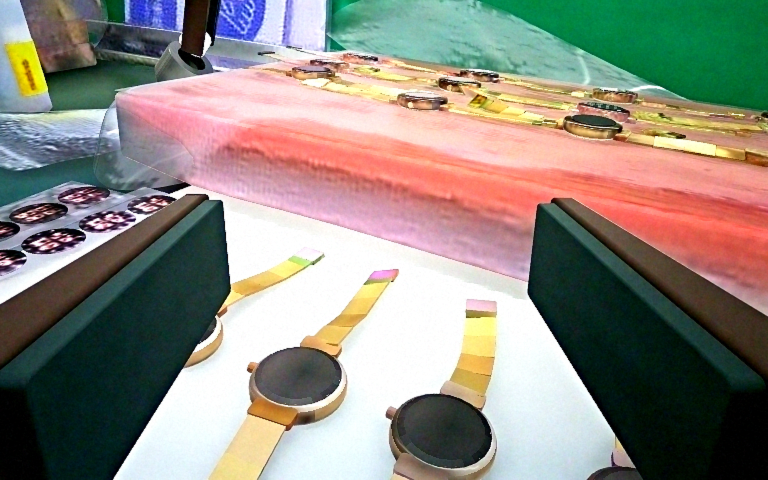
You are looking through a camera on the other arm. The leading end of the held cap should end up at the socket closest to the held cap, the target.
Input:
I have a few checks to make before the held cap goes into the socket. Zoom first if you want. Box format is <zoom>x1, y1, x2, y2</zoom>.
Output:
<zoom>110, 0, 210, 100</zoom>
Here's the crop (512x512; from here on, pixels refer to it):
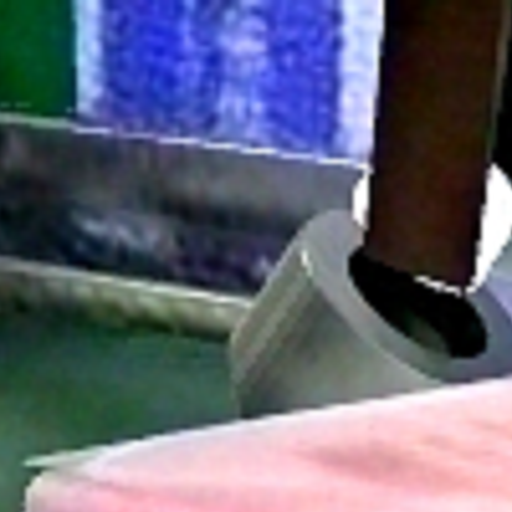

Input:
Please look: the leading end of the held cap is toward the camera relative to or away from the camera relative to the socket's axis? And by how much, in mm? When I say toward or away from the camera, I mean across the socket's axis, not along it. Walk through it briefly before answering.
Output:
Leading end at [417, 239], socket at [419, 301]
Gap along the axis ≈ 11.2 mm
Pushed straight in, it lands at [390, 279]
Its miss has a component of 1.2 px away from the camera
Scale that way ≈ 2.34 px/mm
Offset = 1.2 / 2.34 = 0.5 mm
So: away, 0.5 mm

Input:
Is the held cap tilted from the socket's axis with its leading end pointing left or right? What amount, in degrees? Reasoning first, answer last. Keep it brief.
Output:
Leading end at [417, 239]
10 mm back along its center line: [443, 203]
If it were straight, that would be at [441, 202]
The difference has a component of 1.3 px right
At about 5.57 px/mm, that's 1.3 / 5.57 = 0.2 mm
Its tail end leans asin(0.2 / 10) = 1° that way, so its leading end points left
So: left, 1°

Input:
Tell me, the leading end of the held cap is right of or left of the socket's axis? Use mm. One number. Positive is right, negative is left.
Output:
-6.8
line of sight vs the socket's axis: 61°
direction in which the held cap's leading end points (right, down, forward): [-0.69, 0.56, 0.46]
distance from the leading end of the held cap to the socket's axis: 6.8 mm
